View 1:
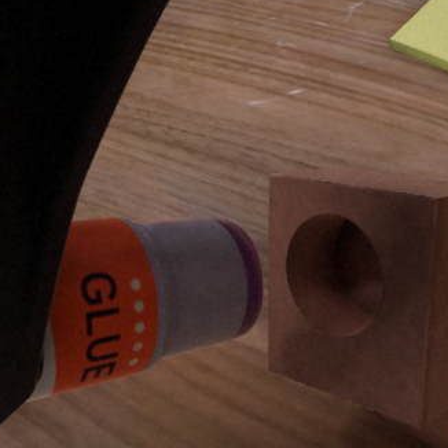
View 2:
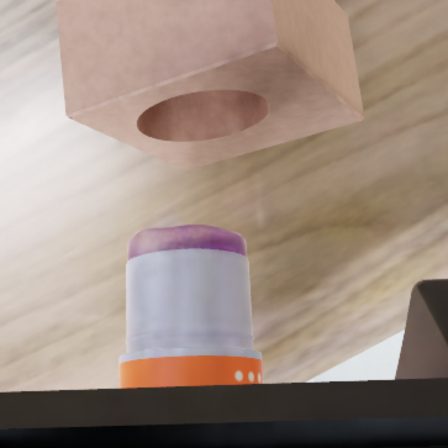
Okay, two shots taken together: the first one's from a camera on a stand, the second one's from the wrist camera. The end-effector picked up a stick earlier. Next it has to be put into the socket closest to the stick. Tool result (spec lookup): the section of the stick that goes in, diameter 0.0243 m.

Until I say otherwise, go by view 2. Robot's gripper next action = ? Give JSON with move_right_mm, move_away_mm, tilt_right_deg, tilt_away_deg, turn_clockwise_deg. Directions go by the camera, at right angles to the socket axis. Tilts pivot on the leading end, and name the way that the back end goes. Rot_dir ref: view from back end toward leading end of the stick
{"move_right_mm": 6.3, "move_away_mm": 0.8, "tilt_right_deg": 5, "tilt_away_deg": 1, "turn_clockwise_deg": 0}
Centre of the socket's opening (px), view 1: [331, 275]
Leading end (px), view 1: [231, 276]
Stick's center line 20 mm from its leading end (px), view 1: [143, 291]
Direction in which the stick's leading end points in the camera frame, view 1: [0.64, -0.16, 0.75]
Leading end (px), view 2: [185, 235]
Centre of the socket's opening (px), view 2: [202, 117]
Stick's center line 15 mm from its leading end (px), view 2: [187, 309]
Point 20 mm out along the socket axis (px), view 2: [214, 211]
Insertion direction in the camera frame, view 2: [-0.10, -0.97, 0.21]
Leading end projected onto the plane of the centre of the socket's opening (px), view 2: [172, 120]
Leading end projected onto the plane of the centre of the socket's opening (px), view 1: [313, 256]
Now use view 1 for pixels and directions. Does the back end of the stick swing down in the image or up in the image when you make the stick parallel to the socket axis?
Down
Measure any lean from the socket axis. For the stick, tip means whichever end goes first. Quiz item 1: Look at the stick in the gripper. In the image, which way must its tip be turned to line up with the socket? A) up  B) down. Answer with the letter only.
A
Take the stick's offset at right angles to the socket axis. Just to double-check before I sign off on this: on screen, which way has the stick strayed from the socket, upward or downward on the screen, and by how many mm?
Upward, 5 mm
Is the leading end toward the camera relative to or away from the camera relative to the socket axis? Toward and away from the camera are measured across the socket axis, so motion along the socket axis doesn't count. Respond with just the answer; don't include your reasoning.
Away
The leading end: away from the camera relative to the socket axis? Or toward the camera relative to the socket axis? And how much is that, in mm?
4 mm away
